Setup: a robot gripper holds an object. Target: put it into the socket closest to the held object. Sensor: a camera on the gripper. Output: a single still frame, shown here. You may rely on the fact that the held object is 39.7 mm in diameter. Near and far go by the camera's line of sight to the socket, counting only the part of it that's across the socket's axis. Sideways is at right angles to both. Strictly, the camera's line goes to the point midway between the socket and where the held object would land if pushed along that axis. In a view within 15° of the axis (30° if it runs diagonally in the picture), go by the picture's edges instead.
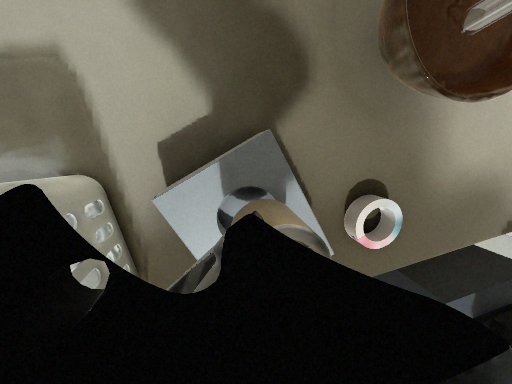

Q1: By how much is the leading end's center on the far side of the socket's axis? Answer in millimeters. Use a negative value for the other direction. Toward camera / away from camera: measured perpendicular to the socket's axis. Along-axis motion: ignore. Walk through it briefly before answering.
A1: Leading end at (264, 232), socket at (249, 217)
Gap along the axis ≈ 17.8 mm
Pushed straight in, it lands at (258, 221)
Its miss has a component of 8.0 px to the far side
Scale that way ≈ 1.43 px/mm
Offset = 8.0 / 1.43 = 5.6 mm
Final answer: 5.6

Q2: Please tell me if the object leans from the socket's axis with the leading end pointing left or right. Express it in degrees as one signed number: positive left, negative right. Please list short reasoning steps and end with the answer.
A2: Leading end at (264, 232)
10 mm back along its center line: (268, 240)
If it were straight, that would be at (268, 239)
The difference has a component of 0.5 px left
At about 1.9 px/mm, that's 0.5 / 1.9 = 0.3 mm
Its rear end leans asin(0.3 / 10) = 2° that way, so its leading end points right
Final answer: -2

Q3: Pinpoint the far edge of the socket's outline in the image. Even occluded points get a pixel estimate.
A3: (262, 243)

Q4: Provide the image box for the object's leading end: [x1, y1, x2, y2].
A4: [229, 199, 297, 263]

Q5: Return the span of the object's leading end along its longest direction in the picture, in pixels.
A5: 69

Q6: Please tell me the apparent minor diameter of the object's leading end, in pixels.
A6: 63

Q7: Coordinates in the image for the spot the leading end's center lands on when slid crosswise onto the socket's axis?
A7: (253, 227)

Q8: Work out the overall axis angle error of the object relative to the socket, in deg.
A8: 2
